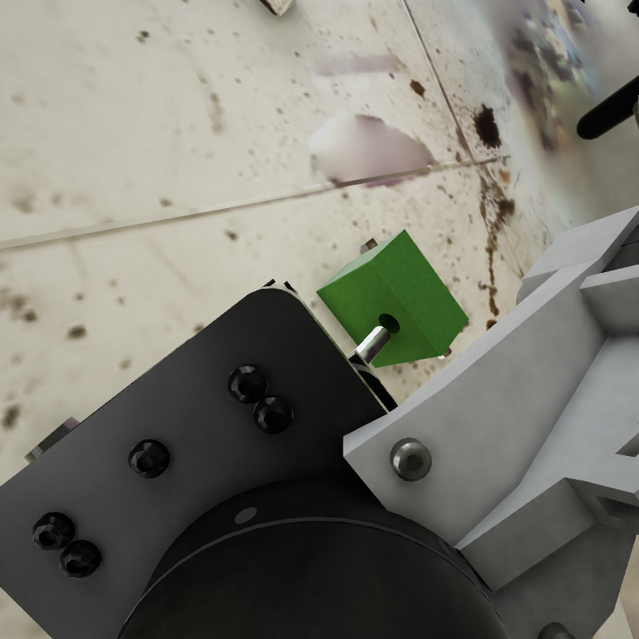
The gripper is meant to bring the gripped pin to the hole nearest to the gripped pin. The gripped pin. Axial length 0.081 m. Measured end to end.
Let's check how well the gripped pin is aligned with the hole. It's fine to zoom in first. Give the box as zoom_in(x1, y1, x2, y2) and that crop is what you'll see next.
zoom_in(330, 280, 430, 380)
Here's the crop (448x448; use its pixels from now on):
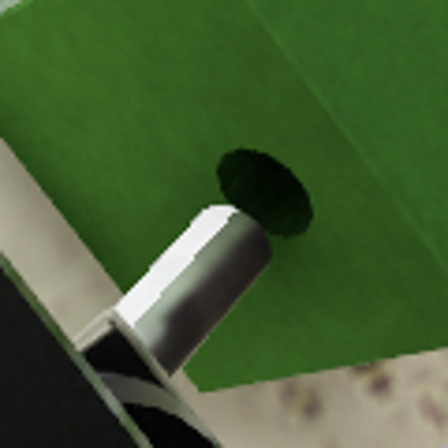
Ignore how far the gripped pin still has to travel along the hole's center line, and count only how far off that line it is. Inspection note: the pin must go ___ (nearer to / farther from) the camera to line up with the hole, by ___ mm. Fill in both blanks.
Nearer to, 7.7 mm
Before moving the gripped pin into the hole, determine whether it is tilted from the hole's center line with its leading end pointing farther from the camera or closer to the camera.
farther
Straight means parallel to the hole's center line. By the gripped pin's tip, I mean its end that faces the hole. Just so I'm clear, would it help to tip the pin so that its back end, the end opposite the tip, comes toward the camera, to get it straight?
No
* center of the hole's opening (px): (264, 193)
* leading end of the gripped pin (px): (235, 239)
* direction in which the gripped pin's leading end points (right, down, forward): [0.60, -0.56, 0.57]
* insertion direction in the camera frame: [0.62, -0.59, 0.51]
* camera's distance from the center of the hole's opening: 19.2 cm
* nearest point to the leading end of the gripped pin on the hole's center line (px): (256, 201)
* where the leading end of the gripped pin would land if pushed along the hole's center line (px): (242, 231)
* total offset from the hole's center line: 7.7 mm
